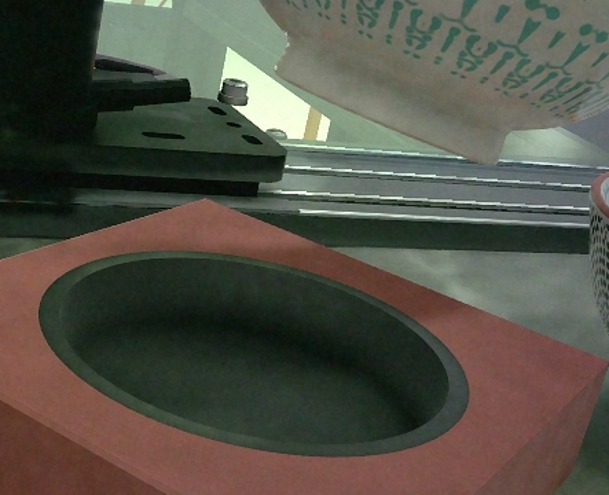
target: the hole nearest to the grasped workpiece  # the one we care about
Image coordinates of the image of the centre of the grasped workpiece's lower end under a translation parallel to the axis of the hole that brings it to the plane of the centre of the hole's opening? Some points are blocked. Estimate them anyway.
(342, 285)
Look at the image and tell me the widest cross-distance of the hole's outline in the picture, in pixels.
396 px
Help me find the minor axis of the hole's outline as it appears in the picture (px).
169 px
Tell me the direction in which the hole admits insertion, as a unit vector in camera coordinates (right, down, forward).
[-0.18, 0.92, 0.36]
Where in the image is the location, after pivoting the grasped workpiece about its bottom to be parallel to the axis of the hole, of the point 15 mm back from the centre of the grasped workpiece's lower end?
(398, 53)
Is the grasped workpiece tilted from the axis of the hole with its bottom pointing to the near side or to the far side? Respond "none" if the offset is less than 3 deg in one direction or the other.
Near side
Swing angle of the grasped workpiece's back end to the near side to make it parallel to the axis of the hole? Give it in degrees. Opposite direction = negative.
+10
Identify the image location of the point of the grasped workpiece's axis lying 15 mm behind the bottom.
(410, 56)
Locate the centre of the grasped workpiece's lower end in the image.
(382, 119)
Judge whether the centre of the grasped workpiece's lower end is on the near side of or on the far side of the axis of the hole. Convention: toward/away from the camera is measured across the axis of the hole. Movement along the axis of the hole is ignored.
Far side
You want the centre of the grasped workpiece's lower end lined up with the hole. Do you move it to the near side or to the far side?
Near side
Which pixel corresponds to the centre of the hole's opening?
(254, 337)
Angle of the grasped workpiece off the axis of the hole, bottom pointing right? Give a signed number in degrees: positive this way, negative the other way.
-10
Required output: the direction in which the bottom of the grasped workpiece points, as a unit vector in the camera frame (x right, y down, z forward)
[-0.38, 0.90, 0.21]
